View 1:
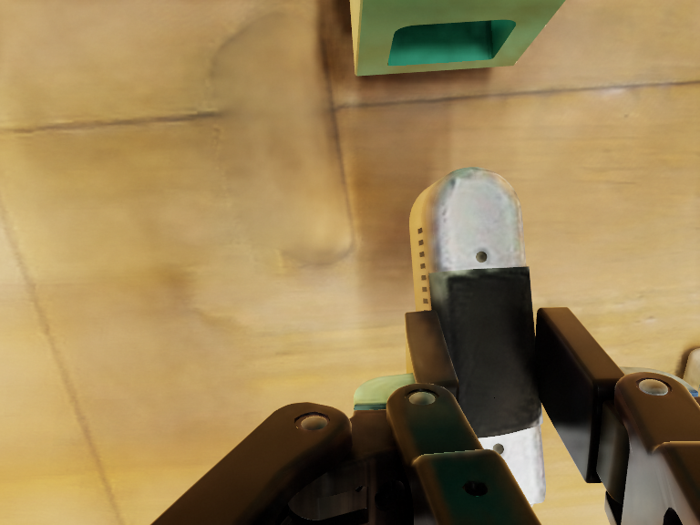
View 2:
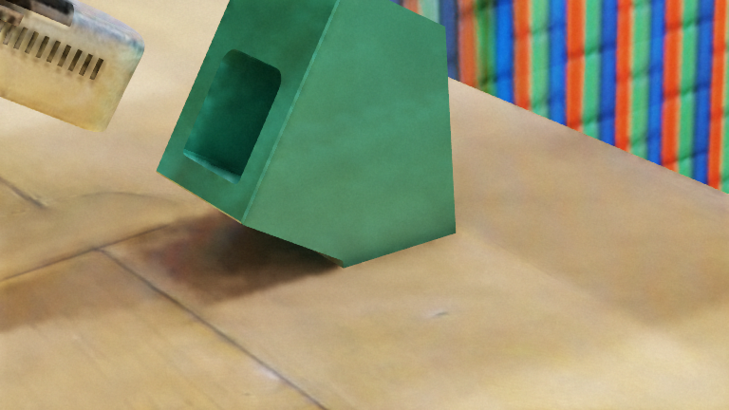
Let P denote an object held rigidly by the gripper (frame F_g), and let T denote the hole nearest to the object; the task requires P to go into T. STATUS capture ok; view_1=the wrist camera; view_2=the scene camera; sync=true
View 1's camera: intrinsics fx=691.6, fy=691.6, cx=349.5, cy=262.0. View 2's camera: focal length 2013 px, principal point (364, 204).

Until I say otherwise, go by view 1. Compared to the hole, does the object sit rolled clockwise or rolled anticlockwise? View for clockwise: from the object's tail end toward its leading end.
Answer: Clockwise
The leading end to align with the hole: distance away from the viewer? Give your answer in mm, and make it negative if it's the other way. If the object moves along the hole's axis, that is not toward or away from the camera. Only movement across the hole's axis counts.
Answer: -2.6
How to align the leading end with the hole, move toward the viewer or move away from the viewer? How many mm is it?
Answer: Toward, 2.6 mm
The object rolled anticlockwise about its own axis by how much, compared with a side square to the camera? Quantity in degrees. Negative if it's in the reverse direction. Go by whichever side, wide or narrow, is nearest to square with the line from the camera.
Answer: -16
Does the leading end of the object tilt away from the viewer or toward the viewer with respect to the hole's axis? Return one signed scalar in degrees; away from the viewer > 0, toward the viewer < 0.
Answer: 0
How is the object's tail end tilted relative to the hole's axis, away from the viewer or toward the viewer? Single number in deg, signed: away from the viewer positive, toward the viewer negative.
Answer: 0
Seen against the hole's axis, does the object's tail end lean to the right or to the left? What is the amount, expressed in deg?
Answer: Right, 1°
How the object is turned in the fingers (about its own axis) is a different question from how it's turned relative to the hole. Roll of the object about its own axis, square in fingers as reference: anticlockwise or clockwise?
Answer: Clockwise
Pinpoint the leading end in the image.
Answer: (459, 173)
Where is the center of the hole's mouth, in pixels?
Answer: (448, 44)
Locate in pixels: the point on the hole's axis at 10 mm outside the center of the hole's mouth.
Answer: (451, 84)
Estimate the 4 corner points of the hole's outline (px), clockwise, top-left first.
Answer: (395, 26), (521, 18), (492, 59), (386, 66)
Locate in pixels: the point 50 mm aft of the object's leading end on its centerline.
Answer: (476, 373)
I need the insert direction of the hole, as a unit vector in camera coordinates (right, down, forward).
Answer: [-0.07, -1.00, 0.03]
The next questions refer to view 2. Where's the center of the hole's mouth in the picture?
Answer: (232, 114)
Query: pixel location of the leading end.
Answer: (121, 81)
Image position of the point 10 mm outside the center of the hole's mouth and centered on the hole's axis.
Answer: (199, 100)
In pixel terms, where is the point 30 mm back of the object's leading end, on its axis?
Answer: (11, 37)
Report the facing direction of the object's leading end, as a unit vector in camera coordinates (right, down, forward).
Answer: [0.74, 0.29, 0.61]
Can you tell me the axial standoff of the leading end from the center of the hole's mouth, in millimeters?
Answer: 31.8 mm
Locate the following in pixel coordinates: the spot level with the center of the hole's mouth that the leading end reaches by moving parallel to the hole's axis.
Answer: (230, 124)
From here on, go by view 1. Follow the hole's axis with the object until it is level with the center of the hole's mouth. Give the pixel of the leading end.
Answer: (450, 47)
